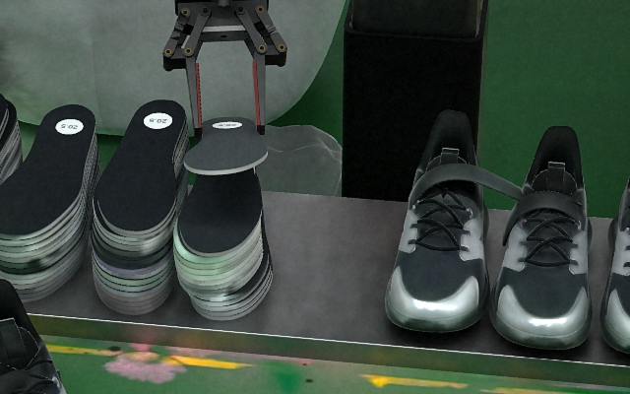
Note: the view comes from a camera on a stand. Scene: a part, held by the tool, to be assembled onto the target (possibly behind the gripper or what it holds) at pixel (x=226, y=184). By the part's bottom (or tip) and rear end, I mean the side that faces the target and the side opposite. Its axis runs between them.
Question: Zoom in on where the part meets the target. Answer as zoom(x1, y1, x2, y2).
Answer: zoom(110, 0, 410, 300)
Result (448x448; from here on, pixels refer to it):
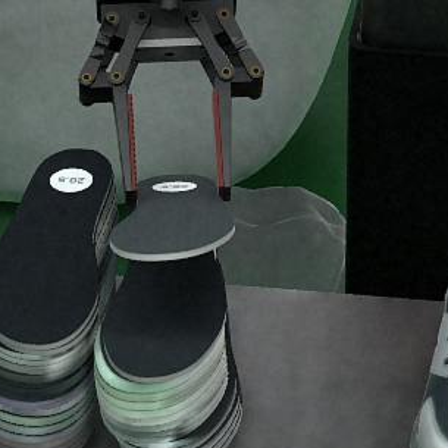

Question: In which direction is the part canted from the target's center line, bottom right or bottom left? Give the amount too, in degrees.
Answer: right, 1 degree

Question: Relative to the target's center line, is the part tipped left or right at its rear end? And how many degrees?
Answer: left, 1 degree

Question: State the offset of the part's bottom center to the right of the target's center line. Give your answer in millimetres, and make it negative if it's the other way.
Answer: 5.9

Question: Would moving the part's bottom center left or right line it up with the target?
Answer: left

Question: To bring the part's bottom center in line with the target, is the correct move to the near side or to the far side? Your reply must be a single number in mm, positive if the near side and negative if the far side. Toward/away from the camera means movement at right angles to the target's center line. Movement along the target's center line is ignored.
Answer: 5.3

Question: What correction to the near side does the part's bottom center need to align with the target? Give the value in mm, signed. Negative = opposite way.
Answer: 5.3

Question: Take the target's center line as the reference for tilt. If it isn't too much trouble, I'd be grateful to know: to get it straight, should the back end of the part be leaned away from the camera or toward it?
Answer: Toward

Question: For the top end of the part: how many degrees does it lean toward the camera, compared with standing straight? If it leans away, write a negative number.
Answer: -19°
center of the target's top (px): [173, 275]
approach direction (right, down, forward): [0.00, 0.83, 0.56]
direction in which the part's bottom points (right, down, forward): [0.03, 0.97, 0.25]
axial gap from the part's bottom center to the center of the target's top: 39.7 mm
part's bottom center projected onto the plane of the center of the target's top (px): [182, 270]
